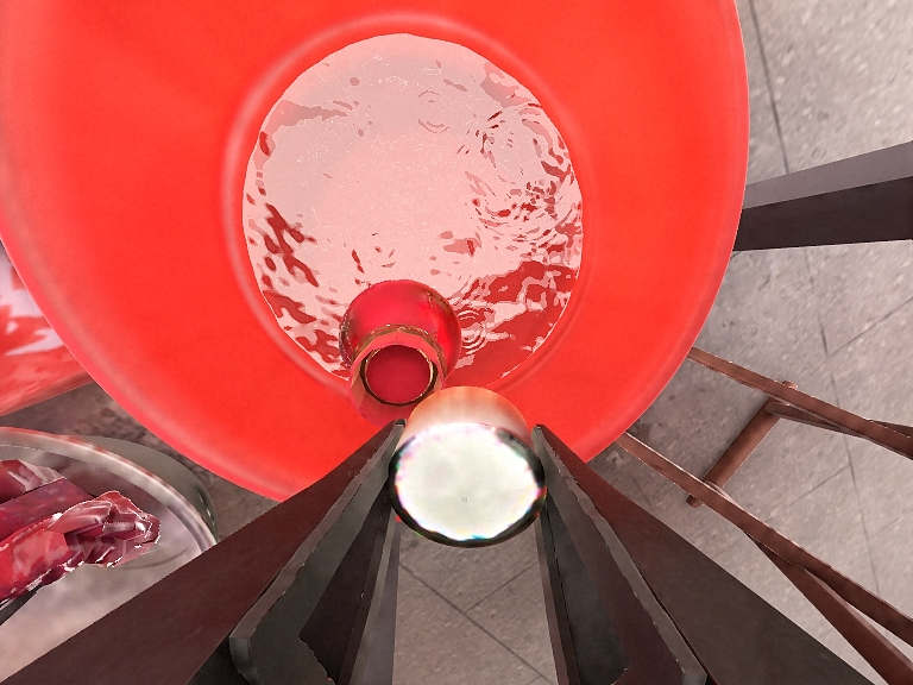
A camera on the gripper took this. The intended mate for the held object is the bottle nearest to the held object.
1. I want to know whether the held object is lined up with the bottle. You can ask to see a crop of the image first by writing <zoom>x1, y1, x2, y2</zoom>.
<zoom>280, 280, 630, 630</zoom>
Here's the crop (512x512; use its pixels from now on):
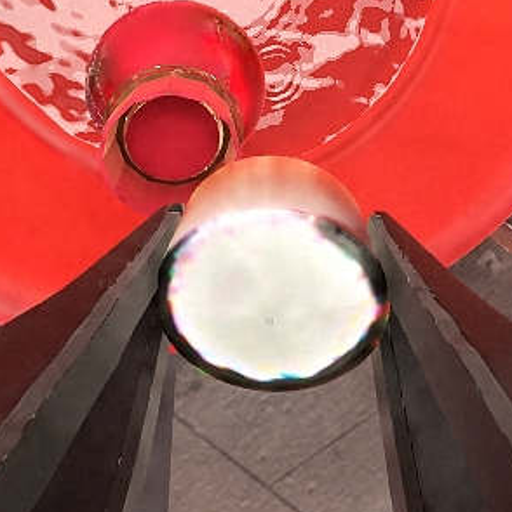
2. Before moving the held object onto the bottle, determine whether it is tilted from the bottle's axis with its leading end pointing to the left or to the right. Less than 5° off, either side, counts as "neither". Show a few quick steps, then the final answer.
Leading end at (272, 235)
20 mm back along its center line: (269, 300)
If it were straight, that would be at (290, 295)
The difference has a component of 20.7 px to the left
At about 4.93 px/mm, that's 20.7 / 4.93 = 4.2 mm
Its rear end leans asin(4.2 / 20) = 12° that way, so its leading end points to the right
So: Right
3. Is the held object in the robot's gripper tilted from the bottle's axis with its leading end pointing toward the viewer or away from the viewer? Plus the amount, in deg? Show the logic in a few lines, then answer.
If it were straight, the held object would be seen about 37° from end-on
It's seen about 38° from end-on
Its rear end leans 38 - 37 = 1° away from the viewer, so its leading end points toward the viewer
So: Toward, 1°
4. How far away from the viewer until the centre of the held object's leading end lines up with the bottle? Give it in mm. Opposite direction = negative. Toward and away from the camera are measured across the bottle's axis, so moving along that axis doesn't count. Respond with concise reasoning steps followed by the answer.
Leading end at (272, 235), bottle at (171, 157)
Gap along the axis ≈ 21.4 mm
Pushed straight on, it lands at (258, 192)
Its miss has a component of 46.6 px away from the viewer
Scale that way ≈ 3.07 px/mm
Offset = 46.6 / 3.07 = 15.2 mm
So: -15.2
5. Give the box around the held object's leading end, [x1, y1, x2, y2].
[183, 154, 364, 306]
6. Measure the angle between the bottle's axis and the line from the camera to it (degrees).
24°
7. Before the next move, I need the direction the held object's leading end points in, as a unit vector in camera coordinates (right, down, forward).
[0.06, -0.30, 0.95]
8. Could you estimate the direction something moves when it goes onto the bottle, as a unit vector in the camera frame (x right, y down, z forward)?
[-0.15, -0.25, 0.96]
